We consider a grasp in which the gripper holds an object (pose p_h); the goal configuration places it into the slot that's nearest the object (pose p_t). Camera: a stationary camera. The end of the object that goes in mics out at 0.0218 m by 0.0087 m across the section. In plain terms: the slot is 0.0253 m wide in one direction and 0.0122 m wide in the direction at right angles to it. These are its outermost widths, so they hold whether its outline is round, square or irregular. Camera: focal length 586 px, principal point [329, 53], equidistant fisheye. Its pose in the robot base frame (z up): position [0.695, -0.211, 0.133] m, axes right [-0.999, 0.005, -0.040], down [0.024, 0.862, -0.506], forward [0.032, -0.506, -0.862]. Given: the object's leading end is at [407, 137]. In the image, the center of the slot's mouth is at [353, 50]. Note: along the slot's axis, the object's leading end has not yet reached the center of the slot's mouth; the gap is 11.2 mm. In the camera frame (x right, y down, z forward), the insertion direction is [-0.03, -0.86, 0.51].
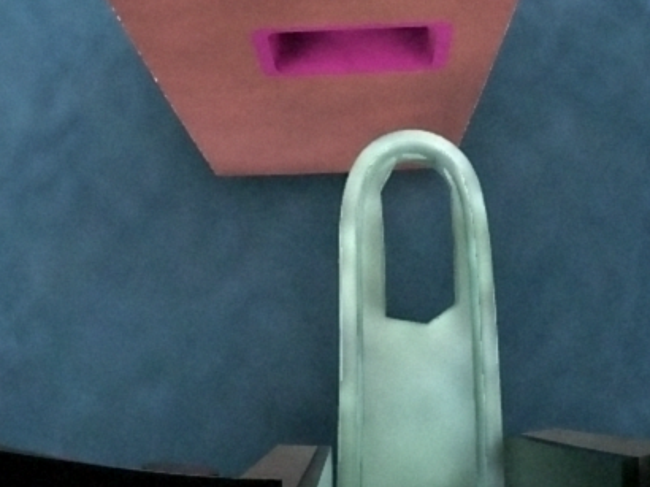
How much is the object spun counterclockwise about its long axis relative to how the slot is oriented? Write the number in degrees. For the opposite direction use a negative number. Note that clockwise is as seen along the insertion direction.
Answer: -1

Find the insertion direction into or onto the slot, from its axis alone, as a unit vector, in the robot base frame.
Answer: [0.02, -1.00, 0.00]

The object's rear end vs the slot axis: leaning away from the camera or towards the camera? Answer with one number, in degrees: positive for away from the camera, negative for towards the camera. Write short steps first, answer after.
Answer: If it were straight, the object would be seen about 68° from end-on
It's seen about 66° from end-on
Its rear end leans 68 - 66 = 2° towards the camera, so its leading end points away from the camera
So: -2

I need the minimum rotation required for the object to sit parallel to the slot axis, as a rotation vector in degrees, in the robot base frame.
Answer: [-2, 0, 1]

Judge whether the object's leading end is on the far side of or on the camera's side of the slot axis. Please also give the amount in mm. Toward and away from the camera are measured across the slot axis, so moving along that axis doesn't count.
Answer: 9.0 mm to the far side

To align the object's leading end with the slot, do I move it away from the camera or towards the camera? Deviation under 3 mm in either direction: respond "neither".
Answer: Towards

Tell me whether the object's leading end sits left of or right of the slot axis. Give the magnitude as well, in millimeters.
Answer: 7.2 mm right
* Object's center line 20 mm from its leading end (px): [415, 263]
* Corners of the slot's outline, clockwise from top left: [266, 33], [440, 25], [431, 66], [276, 73]
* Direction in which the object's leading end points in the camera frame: [0.00, -0.85, 0.53]
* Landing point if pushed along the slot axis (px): [401, 74]
